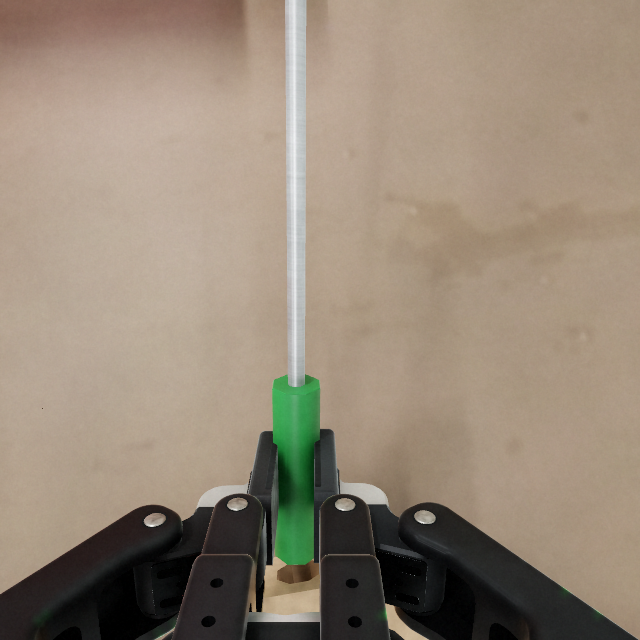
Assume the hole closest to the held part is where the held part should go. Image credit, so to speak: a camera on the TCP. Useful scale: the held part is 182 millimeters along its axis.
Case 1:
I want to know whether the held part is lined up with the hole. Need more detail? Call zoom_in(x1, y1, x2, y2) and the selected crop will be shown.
zoom_in(200, 400, 440, 640)
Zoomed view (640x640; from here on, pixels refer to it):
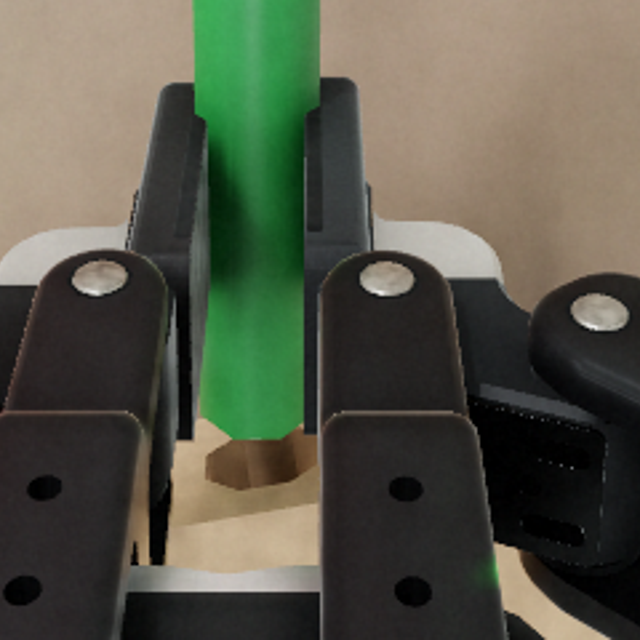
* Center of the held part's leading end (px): (257, 399)
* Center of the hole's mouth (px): (265, 456)
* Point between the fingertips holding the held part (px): (259, 154)
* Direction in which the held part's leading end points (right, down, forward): [-0.01, 0.95, 0.32]
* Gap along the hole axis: 9.0 mm
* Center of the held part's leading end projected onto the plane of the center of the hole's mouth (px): (269, 471)
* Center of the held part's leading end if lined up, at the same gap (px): (254, 386)
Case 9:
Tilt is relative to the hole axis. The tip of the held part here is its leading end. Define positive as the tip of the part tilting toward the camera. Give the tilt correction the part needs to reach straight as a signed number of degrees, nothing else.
18
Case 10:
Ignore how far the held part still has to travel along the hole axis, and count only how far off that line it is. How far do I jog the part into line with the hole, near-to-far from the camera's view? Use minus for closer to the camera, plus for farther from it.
+4.0 mm
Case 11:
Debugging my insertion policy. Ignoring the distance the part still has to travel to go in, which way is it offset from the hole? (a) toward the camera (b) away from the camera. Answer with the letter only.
a
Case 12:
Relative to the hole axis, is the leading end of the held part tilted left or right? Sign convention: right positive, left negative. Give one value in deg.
-7
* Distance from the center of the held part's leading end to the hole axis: 4.0 mm
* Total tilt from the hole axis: 19°
